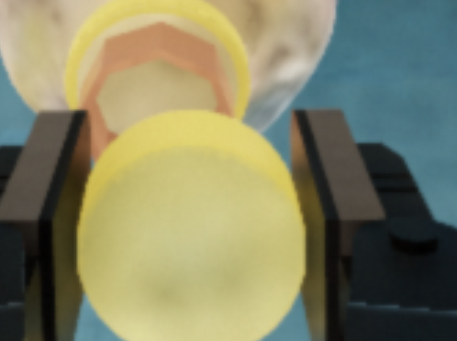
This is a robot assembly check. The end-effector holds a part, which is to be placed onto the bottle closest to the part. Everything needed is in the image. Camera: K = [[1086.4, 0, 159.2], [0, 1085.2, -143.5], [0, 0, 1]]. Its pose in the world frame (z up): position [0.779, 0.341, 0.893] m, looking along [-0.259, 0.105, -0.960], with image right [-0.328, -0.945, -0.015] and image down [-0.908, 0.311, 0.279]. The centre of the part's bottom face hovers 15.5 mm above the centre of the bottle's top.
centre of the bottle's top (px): (155, 122)
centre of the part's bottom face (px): (189, 208)
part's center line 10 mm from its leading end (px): (191, 243)
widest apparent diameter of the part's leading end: 212 px
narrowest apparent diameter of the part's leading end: 199 px
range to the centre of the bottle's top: 16.9 cm
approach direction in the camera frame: [0.01, -0.28, 0.96]
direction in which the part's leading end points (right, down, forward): [0.01, -0.13, 0.99]
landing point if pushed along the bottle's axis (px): (188, 147)
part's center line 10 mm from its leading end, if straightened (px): (190, 253)

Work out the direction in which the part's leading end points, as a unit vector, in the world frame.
[-0.14, 0.05, -0.99]

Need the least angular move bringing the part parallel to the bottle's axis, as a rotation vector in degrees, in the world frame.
[-3, -8, 0]

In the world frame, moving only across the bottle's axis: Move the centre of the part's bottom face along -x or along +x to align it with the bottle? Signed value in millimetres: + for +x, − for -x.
5.7

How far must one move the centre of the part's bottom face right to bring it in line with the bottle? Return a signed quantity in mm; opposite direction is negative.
-5.0

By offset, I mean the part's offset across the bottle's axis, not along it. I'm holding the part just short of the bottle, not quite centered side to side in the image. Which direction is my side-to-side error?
Rightward.

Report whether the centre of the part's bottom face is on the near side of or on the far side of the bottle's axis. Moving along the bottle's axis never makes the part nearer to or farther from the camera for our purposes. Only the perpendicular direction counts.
far side

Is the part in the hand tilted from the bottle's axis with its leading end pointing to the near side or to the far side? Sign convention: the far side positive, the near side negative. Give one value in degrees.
8

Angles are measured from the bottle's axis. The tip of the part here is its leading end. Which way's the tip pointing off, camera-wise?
Away from the camera.
